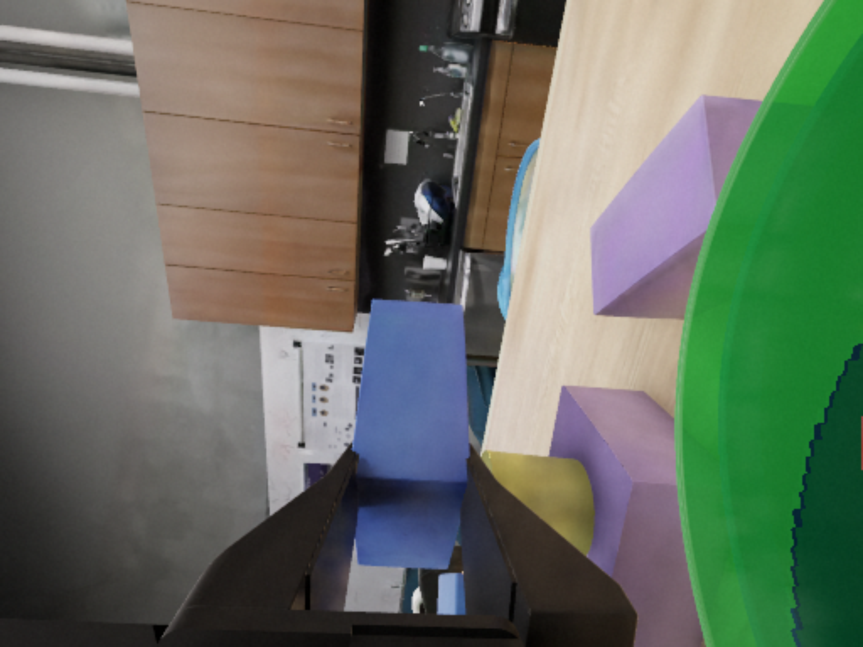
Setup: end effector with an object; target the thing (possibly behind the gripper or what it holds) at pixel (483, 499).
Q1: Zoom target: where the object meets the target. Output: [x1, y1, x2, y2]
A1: [240, 260, 620, 640]
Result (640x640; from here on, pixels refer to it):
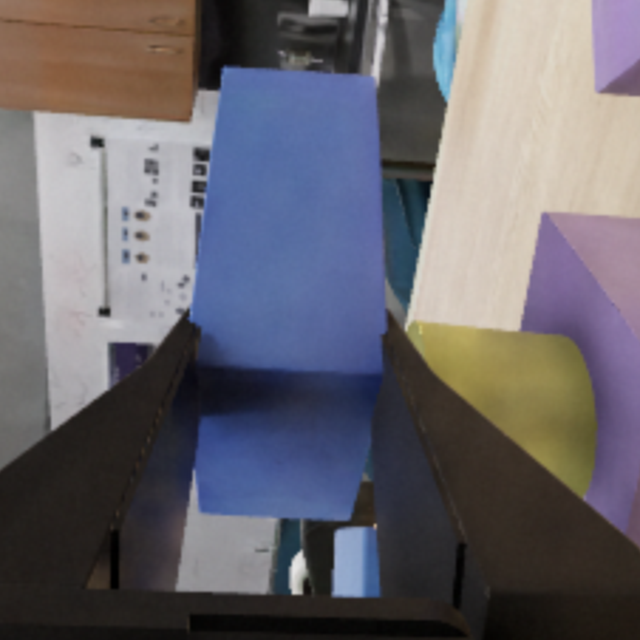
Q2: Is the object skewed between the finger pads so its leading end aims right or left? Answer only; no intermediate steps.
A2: right
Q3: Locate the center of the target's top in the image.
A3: (410, 403)
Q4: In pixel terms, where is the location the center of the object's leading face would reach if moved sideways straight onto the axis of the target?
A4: (357, 400)
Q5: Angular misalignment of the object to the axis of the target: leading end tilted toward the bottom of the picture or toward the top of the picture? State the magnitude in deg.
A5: 1 degree up
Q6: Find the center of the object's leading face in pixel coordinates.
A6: (363, 298)
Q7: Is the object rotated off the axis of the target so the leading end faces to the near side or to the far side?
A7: near side
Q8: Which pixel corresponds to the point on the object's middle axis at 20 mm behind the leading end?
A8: (280, 294)
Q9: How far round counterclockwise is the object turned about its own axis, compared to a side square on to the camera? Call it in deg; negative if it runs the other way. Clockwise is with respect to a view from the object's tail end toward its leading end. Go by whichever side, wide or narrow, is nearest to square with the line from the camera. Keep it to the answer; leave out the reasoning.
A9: +32
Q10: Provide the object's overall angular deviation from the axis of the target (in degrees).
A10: 2
